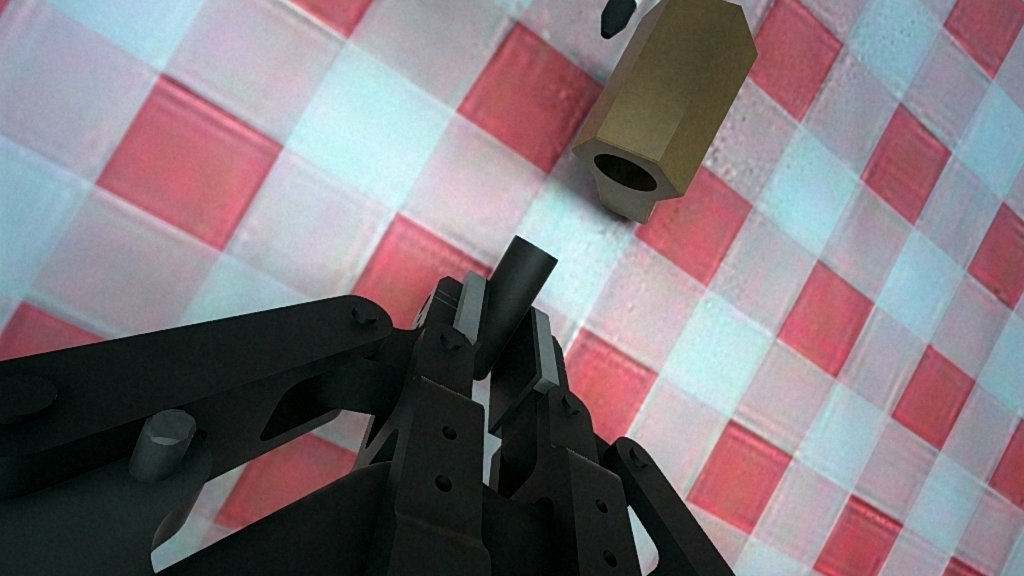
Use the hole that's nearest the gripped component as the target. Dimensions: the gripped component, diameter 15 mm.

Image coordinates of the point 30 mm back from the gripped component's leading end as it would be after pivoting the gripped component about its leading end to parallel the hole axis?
(488, 337)
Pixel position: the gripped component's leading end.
(537, 247)
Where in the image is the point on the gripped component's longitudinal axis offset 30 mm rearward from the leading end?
(485, 333)
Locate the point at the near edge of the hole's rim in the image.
(632, 162)
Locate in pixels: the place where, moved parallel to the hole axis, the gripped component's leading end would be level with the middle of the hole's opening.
(587, 152)
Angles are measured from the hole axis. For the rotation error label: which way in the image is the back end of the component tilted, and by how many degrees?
Left, 2.9°
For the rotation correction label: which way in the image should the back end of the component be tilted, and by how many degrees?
Right, 2.9°
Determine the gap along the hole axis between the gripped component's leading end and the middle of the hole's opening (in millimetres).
32.0 mm
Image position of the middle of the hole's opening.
(624, 173)
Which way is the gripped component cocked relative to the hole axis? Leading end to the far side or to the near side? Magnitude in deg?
Near side, 6.1°
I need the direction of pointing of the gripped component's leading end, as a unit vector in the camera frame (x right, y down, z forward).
[0.51, -0.86, -0.07]
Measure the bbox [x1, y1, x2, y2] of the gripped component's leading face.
[515, 234, 558, 260]
